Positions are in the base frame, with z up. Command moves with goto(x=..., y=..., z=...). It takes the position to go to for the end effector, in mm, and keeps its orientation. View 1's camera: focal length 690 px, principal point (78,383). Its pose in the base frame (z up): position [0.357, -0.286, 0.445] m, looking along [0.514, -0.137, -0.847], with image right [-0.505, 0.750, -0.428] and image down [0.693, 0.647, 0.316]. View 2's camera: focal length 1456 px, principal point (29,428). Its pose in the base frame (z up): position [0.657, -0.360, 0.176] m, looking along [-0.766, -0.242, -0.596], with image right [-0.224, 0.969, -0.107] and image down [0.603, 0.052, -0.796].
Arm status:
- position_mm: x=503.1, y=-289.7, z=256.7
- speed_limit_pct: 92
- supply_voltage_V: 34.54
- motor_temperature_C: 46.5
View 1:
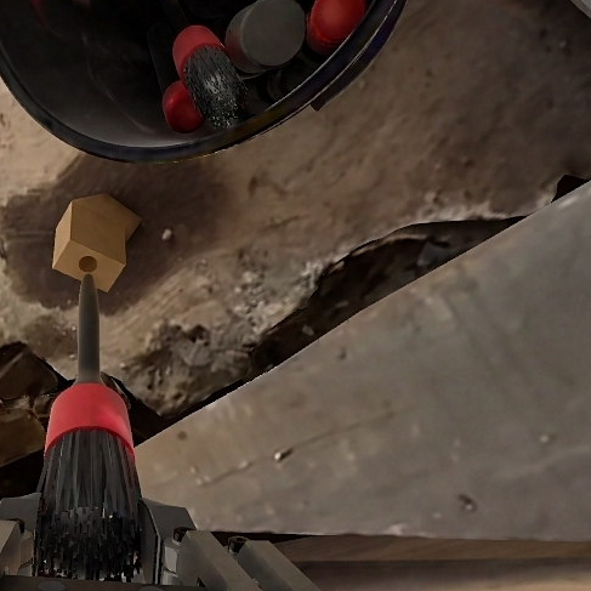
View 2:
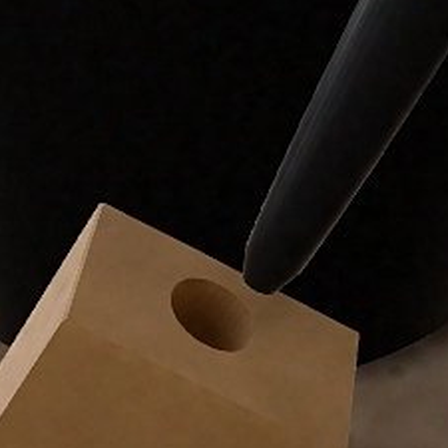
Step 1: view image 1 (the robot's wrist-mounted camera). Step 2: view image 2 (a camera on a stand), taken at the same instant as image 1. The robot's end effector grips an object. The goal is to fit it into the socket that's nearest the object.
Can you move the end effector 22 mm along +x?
goto(x=525.1, y=-289.7, z=256.7)
